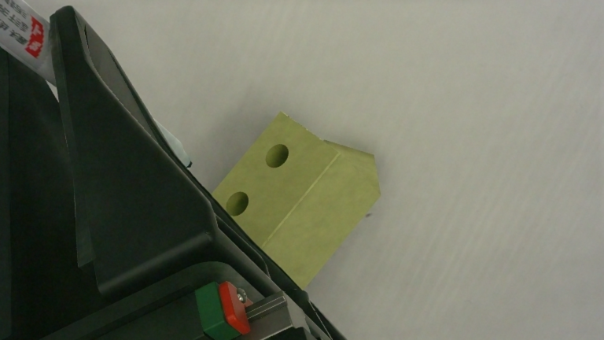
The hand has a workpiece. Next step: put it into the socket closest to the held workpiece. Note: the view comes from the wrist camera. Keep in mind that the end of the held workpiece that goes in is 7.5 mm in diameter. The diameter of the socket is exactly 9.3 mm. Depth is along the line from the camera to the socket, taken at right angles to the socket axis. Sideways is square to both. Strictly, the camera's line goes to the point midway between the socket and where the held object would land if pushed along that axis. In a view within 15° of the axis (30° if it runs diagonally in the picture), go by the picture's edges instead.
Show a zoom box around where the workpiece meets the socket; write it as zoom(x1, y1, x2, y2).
zoom(150, 120, 270, 240)
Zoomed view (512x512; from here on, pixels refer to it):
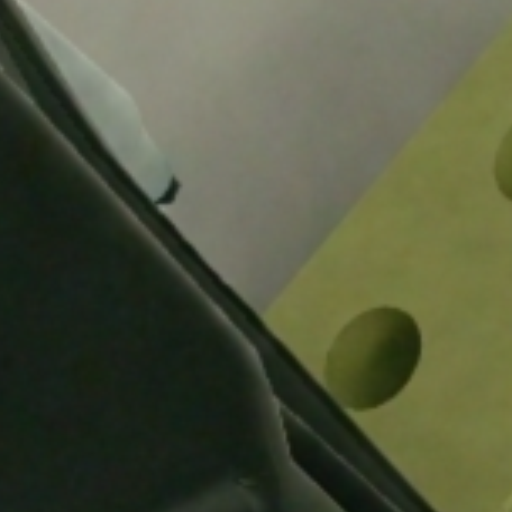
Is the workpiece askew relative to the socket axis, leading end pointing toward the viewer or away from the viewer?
away
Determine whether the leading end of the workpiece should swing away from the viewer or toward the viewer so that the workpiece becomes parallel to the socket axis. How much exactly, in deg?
toward, 12°
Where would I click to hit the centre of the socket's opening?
x=372, y=357
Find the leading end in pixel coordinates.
x=168, y=197
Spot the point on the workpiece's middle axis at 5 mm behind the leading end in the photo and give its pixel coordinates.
x=138, y=172
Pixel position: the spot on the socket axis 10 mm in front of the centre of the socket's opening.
x=304, y=308
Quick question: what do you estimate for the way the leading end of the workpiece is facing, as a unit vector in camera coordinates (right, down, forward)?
[0.30, 0.35, 0.89]
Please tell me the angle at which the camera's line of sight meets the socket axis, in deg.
42°
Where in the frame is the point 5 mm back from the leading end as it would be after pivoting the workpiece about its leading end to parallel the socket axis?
x=128, y=167
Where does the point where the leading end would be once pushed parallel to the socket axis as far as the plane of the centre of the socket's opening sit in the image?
x=379, y=352
